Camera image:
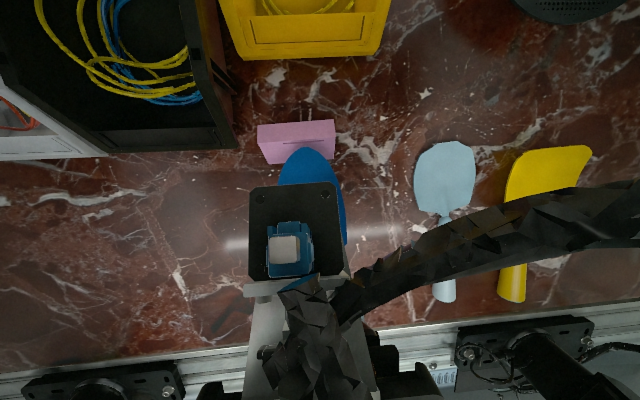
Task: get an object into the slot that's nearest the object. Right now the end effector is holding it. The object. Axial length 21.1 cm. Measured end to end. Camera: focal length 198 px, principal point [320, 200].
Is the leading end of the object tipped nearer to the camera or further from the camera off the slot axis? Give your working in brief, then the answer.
If it were straight, the object would be seen about 57° from end-on
It's seen about 75° from end-on
Its rear end leans 75 - 57 = 18° further from the camera, so its leading end points nearer to the camera
Answer: Nearer
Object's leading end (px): [304, 147]
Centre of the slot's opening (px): [303, 142]
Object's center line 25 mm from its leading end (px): [306, 175]
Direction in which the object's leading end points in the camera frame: [-0.08, -1.00, -0.01]
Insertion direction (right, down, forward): [-0.09, -0.95, 0.31]
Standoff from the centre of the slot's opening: 4.8 mm
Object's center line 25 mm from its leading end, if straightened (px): [306, 173]
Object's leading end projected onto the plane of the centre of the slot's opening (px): [304, 142]
